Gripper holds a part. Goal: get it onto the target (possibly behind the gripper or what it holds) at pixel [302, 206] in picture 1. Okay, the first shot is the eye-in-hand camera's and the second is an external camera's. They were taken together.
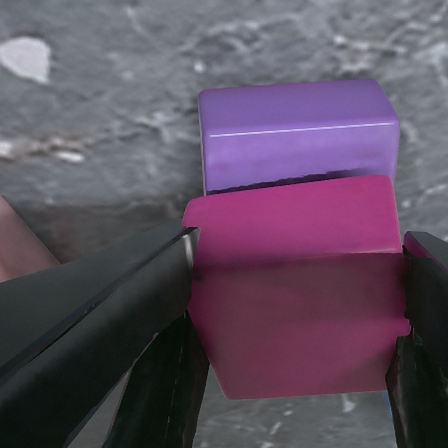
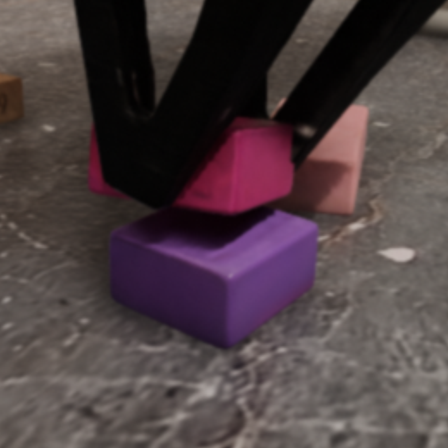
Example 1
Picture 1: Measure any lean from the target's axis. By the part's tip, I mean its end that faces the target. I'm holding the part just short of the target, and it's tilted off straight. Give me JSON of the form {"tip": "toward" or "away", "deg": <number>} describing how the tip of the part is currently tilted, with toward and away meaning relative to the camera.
{"tip": "toward", "deg": 3}
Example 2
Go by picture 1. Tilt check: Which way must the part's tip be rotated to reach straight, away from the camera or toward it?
The tip must be rotated 3° away from the camera.
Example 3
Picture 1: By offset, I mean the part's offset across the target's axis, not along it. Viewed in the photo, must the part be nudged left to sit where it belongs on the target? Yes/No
No
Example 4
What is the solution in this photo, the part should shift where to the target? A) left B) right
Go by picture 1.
B
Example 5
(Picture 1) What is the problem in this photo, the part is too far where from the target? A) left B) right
A
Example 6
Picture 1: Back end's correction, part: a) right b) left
a
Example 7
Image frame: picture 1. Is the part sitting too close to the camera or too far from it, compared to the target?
Too far
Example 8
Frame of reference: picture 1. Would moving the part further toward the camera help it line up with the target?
Yes
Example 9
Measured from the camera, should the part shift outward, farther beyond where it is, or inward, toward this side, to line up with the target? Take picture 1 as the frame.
Inward
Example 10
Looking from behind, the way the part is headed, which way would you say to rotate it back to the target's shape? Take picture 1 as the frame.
Clockwise.
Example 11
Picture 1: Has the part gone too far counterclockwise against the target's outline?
Yes
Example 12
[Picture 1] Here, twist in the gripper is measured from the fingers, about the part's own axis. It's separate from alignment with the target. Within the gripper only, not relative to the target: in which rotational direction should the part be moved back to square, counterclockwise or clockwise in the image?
Clockwise
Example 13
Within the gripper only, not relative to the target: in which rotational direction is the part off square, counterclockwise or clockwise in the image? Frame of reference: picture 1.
Counterclockwise
